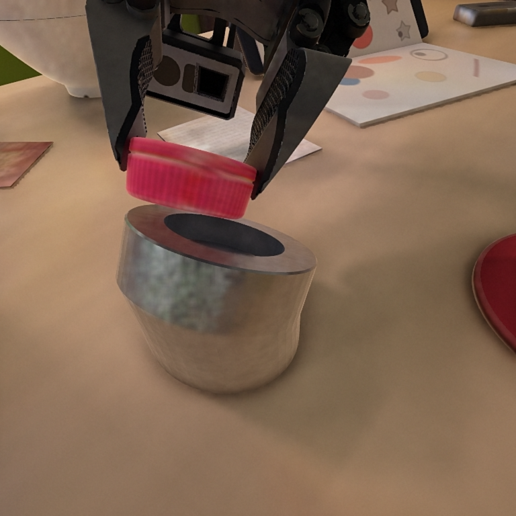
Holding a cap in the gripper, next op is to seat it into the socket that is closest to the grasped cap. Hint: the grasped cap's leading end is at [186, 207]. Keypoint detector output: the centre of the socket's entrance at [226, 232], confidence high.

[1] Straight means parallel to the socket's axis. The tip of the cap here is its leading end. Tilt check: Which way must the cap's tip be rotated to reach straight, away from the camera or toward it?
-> The tip must be rotated 8° away from the camera.
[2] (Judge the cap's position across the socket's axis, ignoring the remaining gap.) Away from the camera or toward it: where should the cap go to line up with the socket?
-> Toward it
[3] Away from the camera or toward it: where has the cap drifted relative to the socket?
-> Away from it
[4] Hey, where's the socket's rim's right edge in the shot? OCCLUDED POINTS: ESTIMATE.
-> [283, 246]
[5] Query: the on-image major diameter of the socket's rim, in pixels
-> 124 px
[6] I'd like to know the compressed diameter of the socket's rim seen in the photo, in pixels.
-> 31 px
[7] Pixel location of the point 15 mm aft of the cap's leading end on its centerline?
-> [195, 162]
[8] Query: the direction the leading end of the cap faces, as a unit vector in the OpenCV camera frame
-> [-0.23, 0.96, 0.16]
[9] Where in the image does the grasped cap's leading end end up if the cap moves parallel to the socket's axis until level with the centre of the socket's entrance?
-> [183, 220]
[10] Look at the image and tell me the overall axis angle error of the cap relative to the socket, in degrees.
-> 8°
